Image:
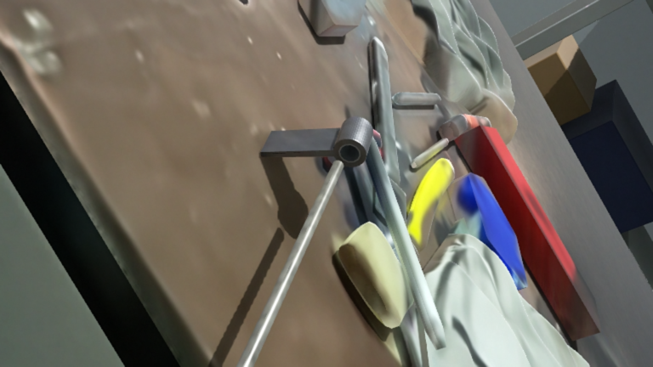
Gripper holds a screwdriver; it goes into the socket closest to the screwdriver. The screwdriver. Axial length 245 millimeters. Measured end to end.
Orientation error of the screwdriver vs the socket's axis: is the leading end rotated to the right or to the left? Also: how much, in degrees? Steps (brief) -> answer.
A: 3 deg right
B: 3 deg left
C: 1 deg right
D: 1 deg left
Leading end at (338, 165)
50 mm back along its center line: (306, 234)
If it were straight, that would be at (313, 236)
The difference has a component of 7.5 px to the left
At about 2.53 px/mm, that's 7.5 / 2.53 = 3.0 mm
Its tail end leans asin(3.0 / 50) = 3° that way, so its leading end points to the right
Answer: A
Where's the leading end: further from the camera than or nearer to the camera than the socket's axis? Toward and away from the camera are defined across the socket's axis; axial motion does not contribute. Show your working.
Leading end at (338, 165), socket at (349, 153)
Gap along the axis ≈ 8.5 mm
Pushed straight in, it lands at (341, 154)
Its miss has a component of 3.7 px further from the camera
Scale that way ≈ 1.76 px/mm
Offset = 3.7 / 1.76 = 2.1 mm
Answer: further
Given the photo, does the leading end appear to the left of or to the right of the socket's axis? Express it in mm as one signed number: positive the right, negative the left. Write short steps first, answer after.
Leading end at (338, 165), socket at (349, 153)
Gap along the axis ≈ 8.5 mm
Pushed straight in, it lands at (341, 154)
Its miss has a component of 6.8 px to the left
Scale that way ≈ 2.17 px/mm
Offset = 6.8 / 2.17 = 3.1 mm
Answer: -3.1
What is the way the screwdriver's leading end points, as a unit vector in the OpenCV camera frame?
[0.27, -0.57, 0.78]
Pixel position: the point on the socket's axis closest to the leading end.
(346, 163)
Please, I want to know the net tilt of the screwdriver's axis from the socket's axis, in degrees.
3
